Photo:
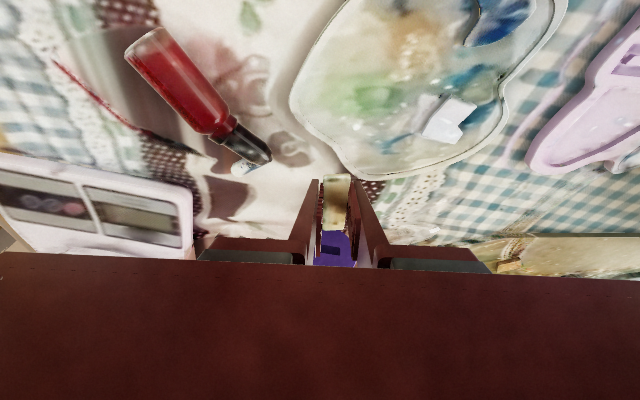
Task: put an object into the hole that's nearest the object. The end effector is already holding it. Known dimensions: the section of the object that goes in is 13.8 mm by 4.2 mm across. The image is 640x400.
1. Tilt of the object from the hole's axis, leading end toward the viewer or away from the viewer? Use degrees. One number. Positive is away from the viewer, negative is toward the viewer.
-6

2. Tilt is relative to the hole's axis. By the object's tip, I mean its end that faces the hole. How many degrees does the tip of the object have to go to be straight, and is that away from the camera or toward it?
6°, away from the camera

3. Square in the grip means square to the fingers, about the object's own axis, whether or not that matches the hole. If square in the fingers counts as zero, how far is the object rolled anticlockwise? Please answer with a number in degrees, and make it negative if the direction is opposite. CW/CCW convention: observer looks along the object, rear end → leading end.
3

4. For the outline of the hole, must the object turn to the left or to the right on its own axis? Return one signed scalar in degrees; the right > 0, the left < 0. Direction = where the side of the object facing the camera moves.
-2

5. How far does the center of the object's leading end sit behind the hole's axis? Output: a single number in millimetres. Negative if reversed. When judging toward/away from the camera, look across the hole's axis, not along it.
8

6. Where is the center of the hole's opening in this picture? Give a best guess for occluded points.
[327, 249]

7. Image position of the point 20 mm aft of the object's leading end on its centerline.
[334, 202]

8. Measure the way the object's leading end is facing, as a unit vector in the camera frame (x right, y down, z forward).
[-0.02, 0.82, 0.57]

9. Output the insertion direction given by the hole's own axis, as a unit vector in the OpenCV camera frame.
[-0.20, 0.70, 0.68]

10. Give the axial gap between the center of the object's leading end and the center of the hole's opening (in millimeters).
10

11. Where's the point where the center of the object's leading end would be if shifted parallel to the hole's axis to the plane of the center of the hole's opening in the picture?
[329, 238]
